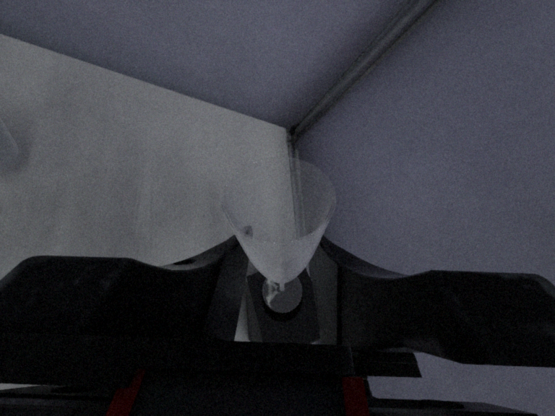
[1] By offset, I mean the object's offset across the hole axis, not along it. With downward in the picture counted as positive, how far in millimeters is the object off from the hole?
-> -9.0 mm
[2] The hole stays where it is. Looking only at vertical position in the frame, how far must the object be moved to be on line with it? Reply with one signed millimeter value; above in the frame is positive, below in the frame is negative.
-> -9.0 mm
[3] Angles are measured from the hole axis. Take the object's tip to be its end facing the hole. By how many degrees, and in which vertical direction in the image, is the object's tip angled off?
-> 3° up
